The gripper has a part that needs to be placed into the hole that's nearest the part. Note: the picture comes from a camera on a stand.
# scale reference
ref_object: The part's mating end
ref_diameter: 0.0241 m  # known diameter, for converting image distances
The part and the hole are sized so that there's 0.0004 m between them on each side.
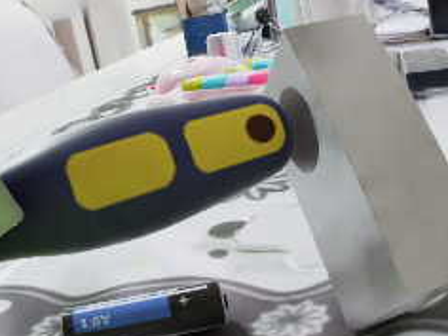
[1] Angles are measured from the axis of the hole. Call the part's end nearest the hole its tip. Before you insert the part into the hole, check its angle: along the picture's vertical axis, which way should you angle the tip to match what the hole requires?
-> Down
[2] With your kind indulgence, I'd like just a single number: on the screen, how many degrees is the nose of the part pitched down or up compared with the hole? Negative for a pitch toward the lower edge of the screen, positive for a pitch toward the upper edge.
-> +2°
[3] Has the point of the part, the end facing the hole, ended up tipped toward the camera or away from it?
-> Away from it
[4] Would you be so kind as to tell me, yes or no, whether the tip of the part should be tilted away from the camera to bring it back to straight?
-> No
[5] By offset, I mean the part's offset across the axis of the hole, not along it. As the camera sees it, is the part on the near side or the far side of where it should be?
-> the near side
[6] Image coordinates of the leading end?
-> (273, 130)
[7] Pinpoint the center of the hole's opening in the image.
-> (297, 130)
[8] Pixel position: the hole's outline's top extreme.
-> (286, 87)
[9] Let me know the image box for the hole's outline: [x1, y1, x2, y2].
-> [278, 86, 319, 173]
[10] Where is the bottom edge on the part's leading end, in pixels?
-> (284, 166)
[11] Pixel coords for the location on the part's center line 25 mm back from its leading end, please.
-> (194, 155)
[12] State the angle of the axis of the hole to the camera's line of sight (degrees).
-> 67°
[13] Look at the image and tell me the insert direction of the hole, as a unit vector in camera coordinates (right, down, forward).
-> [0.96, -0.25, 0.09]
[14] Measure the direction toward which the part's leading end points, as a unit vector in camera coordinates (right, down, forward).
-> [0.91, -0.27, 0.32]
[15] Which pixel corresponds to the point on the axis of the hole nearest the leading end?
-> (268, 137)
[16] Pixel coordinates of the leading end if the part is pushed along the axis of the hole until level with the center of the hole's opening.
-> (303, 123)
